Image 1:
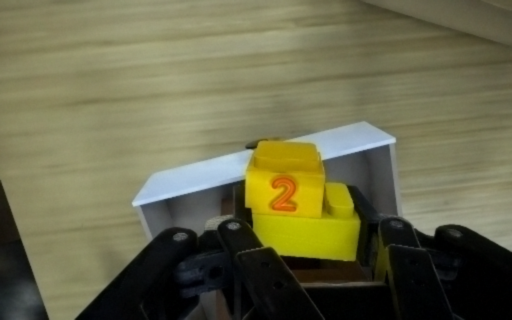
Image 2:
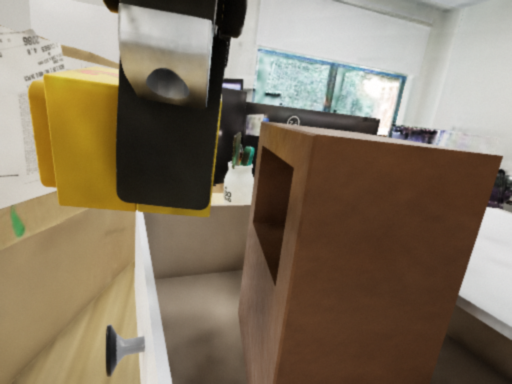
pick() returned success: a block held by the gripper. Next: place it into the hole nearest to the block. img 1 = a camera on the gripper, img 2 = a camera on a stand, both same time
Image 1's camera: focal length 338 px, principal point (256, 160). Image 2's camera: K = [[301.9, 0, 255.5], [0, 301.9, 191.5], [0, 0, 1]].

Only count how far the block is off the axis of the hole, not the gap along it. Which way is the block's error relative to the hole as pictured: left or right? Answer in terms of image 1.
Right
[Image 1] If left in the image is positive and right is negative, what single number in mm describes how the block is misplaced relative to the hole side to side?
-6 mm
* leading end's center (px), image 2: (215, 139)
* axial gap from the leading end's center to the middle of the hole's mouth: 19 mm
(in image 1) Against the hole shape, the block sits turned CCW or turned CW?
CW
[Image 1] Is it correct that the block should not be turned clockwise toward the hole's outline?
Yes
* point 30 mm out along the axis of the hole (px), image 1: (288, 200)
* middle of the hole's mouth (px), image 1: (285, 250)
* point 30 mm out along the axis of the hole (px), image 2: (178, 196)
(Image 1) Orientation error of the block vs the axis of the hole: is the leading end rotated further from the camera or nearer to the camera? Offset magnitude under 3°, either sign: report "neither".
neither
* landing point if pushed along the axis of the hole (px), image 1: (295, 272)
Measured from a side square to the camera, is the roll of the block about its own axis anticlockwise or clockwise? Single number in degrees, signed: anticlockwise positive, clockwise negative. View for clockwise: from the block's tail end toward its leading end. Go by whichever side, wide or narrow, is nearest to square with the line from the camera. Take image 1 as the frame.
3
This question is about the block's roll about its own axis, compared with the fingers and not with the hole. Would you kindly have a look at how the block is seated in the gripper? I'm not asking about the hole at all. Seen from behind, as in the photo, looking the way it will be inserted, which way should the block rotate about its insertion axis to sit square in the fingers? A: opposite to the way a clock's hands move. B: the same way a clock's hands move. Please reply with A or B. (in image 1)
A
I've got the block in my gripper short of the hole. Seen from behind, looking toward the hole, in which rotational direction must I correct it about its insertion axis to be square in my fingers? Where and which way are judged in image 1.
Counter-clockwise
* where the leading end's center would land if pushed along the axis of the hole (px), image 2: (274, 145)
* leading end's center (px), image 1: (298, 237)
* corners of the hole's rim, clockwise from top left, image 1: (238, 235), (322, 234), (339, 268), (240, 270)
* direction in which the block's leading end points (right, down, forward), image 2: [0.98, 0.10, 0.17]
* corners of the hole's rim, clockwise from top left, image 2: (262, 145), (294, 167), (275, 287), (252, 223)
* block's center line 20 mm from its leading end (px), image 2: (151, 131)
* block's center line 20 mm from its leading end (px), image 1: (301, 199)
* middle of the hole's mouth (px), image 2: (267, 202)
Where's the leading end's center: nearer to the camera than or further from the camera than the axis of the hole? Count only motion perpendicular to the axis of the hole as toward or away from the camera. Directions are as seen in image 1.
nearer
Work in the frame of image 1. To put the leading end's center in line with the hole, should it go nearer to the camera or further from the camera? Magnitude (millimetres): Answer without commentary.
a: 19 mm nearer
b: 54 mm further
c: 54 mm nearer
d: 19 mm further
d
